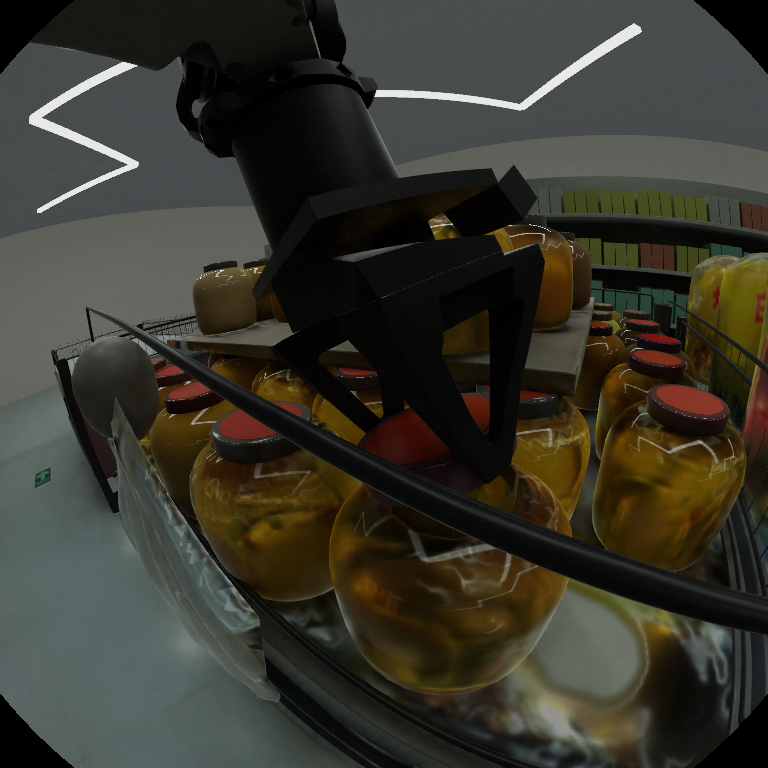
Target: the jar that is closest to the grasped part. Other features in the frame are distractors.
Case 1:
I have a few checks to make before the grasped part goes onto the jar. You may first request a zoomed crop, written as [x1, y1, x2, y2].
[310, 320, 630, 640]
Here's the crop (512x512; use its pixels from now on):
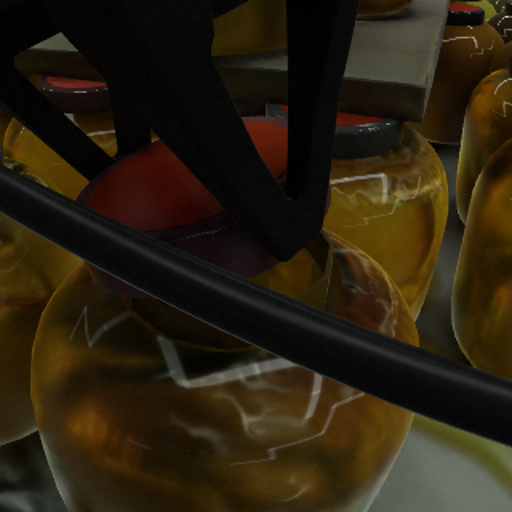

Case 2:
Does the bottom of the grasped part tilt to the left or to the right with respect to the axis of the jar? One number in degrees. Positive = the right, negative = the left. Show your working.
Bottom at (205, 216)
10 mm back along its center line: (194, 185)
If it were straight, that would be at (204, 184)
The difference has a component of 9.9 px to the left
At about 3.65 px/mm, that's 9.9 / 3.65 = 2.7 mm
Its upper end leans asin(2.7 / 10) = 16° that way, so its bottom points to the right
Answer: +16

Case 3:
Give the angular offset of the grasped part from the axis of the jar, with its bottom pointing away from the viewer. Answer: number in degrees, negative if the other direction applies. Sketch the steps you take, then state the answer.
Bottom at (205, 216)
10 mm back along its center line: (194, 185)
If it were straight, that would be at (204, 184)
The difference has a component of 0.5 px away from the viewer
At about 1.7 px/mm, that's 0.5 / 1.7 = 0.3 mm
Its upper end leans asin(0.3 / 10) = 2° that way, so its bottom points toward the viewer
Answer: -2
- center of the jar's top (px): (228, 246)
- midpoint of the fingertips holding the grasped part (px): (204, 217)
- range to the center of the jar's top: 16.1 cm
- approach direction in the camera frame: [0.09, 0.94, 0.32]
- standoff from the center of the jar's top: 11.0 mm
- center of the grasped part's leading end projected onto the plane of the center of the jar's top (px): (205, 248)
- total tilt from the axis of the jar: 16°
